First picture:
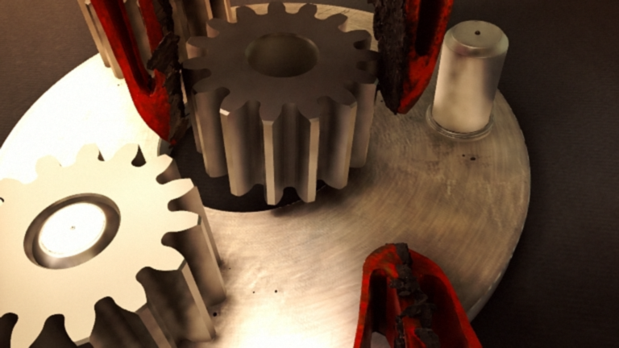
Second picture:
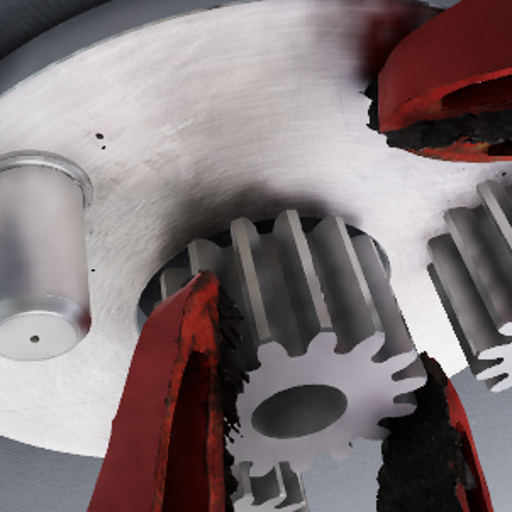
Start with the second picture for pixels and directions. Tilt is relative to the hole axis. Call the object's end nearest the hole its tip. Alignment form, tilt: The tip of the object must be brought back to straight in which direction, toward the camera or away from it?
The tip must be brought back 5° toward the camera.

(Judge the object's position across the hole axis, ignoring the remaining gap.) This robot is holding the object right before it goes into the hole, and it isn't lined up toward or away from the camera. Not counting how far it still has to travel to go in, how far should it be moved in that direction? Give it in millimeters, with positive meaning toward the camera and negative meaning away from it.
-10.0 mm

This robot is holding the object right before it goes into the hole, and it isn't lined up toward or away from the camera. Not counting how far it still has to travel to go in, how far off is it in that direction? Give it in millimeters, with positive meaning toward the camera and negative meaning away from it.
+10.0 mm
